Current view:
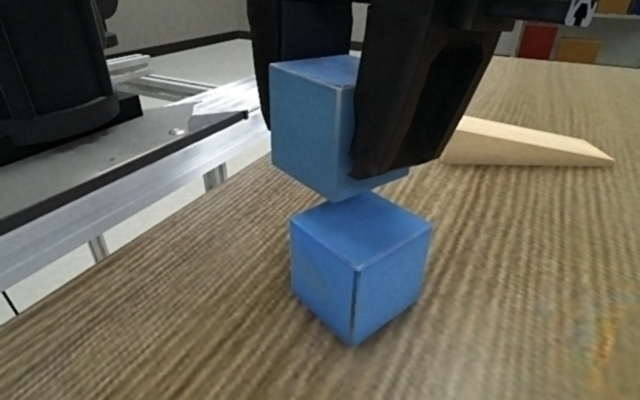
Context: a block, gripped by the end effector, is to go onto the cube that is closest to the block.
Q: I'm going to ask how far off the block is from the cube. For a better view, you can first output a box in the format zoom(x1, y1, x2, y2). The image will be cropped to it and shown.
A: zoom(170, 40, 460, 330)
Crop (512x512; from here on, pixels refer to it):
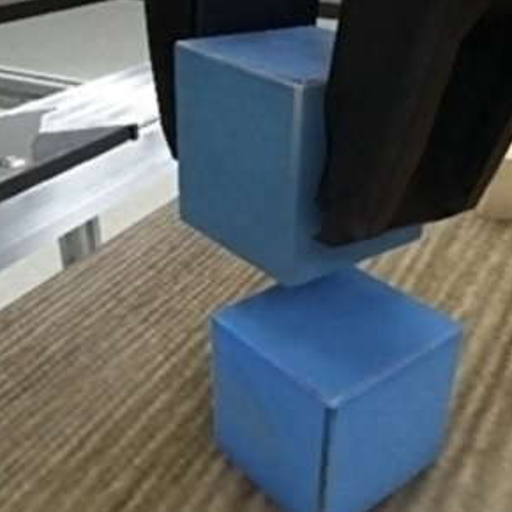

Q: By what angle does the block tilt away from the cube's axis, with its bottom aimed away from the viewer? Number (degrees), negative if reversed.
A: -1

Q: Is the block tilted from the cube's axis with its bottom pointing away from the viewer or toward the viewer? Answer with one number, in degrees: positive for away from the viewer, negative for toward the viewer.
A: -1

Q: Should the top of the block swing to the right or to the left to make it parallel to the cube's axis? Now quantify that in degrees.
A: 1° left

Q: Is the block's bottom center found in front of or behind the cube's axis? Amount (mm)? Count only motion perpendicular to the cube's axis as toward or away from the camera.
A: 12 mm behind

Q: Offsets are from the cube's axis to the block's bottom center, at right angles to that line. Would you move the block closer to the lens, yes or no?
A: Yes

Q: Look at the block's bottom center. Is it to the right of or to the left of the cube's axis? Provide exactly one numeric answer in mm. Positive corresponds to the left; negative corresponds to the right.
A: 7

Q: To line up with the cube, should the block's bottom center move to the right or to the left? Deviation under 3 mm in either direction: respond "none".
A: Right

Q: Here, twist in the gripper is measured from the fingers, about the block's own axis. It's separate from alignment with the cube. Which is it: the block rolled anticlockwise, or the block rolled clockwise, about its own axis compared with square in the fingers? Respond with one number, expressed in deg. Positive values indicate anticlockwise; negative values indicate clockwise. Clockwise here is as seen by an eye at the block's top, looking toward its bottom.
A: 0

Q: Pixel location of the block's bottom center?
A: (298, 229)

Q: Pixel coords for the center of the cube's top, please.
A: (334, 318)

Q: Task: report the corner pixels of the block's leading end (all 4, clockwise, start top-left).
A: (176, 220), (303, 183), (423, 239), (292, 293)

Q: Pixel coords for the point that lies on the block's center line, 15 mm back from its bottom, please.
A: (304, 144)

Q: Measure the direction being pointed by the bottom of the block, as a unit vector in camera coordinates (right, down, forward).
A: [-0.04, 0.86, 0.50]

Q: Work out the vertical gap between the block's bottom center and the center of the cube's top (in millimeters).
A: 9

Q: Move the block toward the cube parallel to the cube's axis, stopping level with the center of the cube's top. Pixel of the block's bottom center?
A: (296, 277)

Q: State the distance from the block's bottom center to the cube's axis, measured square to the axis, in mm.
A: 14
